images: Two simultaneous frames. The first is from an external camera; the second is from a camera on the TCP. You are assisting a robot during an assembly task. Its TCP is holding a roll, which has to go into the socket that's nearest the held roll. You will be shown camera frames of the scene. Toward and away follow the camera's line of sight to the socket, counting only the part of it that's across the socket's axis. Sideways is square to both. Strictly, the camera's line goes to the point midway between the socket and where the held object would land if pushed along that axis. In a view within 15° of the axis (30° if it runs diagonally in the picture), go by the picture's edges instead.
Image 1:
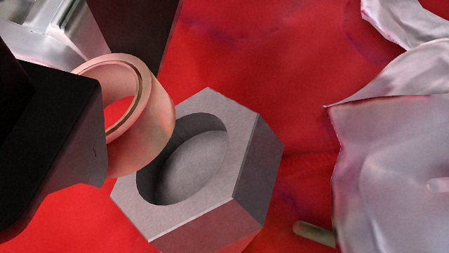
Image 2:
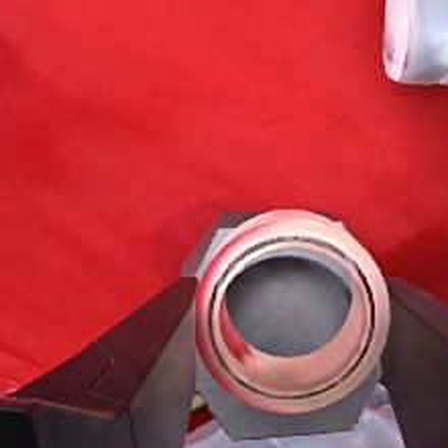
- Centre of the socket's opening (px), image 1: [180, 156]
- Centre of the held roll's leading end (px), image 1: [125, 129]
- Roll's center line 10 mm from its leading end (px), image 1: [109, 113]
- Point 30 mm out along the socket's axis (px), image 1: [123, 102]
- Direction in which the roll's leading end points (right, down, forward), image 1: [0.33, 0.51, 0.79]
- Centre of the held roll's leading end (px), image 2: [289, 296]
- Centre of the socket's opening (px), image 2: [287, 332]
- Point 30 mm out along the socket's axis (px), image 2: [303, 346]
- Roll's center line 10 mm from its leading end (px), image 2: [291, 309]
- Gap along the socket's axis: 18.4 mm
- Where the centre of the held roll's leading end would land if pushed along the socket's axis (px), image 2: [281, 294]
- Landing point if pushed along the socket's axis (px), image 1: [158, 159]
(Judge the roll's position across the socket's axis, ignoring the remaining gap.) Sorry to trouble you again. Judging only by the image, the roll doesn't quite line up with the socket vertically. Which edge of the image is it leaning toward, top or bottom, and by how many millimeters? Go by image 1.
Bottom, 5.8 mm
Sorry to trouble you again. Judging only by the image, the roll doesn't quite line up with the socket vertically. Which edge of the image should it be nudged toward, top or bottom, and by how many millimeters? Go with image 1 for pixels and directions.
Top, 5.8 mm
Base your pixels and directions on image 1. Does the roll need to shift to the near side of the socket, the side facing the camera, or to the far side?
near
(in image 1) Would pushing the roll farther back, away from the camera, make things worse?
Yes
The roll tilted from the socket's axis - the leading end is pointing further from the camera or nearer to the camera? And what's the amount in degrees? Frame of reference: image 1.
13 deg further
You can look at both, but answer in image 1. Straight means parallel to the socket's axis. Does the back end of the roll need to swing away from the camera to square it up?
Yes
